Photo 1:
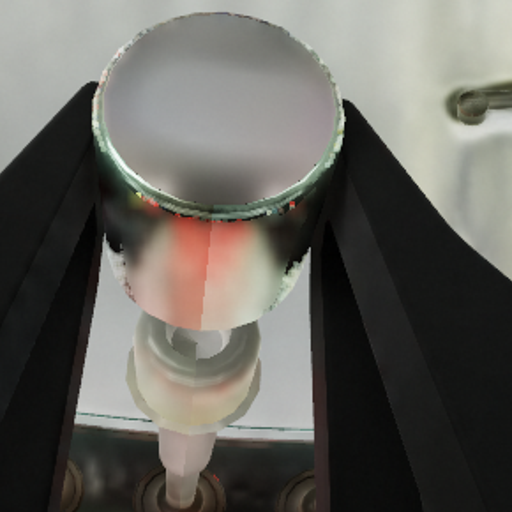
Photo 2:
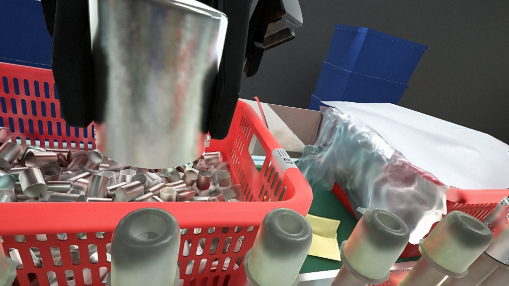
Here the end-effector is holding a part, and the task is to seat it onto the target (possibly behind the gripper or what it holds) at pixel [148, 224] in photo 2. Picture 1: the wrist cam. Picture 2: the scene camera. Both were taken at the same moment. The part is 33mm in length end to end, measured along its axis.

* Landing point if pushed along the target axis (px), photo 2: (148, 230)
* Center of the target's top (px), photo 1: (198, 328)
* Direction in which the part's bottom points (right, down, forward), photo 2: [-0.24, 0.86, 0.44]
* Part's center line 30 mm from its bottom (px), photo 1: (218, 115)
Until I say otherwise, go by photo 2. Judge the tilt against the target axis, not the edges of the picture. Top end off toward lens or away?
toward
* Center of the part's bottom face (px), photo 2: (154, 139)
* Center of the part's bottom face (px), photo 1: (206, 239)
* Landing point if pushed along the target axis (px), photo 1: (197, 315)
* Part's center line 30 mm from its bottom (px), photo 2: (164, 8)
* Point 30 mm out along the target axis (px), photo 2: (154, 140)
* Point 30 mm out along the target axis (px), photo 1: (207, 258)
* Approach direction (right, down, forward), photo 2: [-0.23, 0.88, 0.42]
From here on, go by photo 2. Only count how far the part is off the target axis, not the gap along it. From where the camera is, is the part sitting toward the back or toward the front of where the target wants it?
front
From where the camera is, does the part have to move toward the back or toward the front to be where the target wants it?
back
